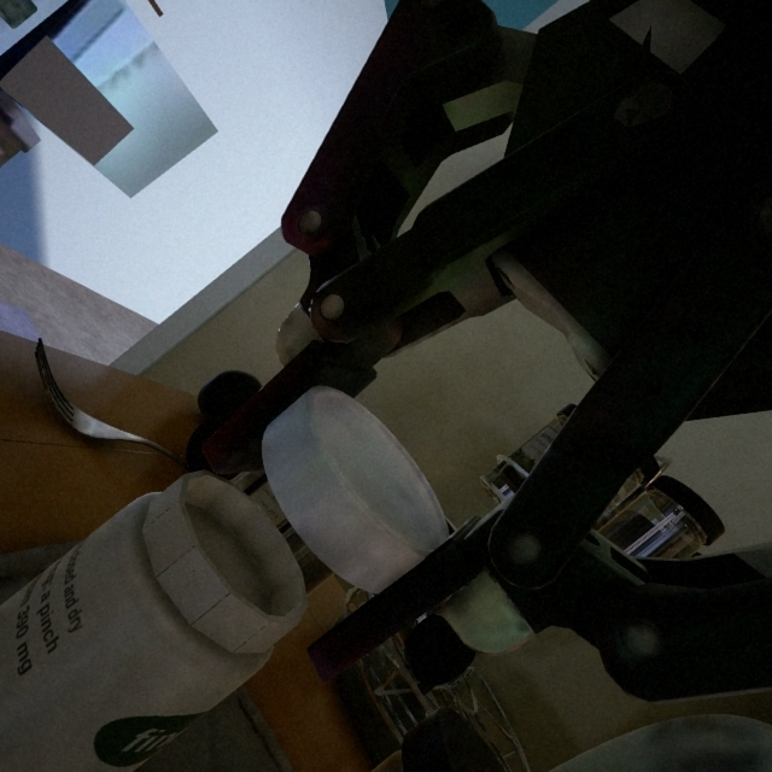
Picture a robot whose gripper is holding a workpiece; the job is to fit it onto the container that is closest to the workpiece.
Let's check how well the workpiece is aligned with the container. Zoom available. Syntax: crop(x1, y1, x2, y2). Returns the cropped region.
crop(90, 310, 490, 710)
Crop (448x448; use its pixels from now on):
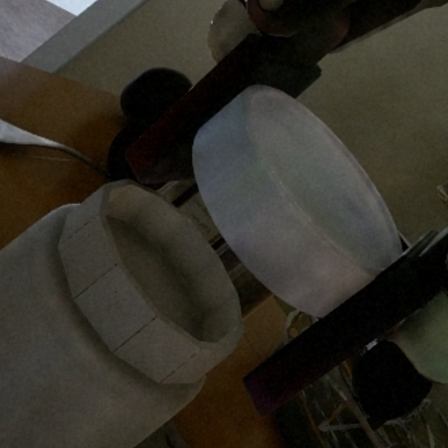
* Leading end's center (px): (279, 211)
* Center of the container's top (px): (177, 259)
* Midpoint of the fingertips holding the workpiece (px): (212, 269)
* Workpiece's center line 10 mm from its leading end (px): (319, 178)
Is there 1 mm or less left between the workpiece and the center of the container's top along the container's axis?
No
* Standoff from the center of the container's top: 18.3 mm
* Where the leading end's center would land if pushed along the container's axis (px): (200, 275)
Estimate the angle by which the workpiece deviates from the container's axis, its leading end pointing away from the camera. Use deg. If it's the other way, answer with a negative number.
13
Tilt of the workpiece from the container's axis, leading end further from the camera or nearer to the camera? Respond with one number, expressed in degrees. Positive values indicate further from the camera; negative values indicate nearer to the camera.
13
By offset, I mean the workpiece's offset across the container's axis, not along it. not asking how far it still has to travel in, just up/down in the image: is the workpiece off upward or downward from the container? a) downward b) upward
a
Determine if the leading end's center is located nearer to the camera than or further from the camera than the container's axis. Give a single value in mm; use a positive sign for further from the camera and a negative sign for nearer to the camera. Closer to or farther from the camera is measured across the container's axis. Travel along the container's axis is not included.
4.1
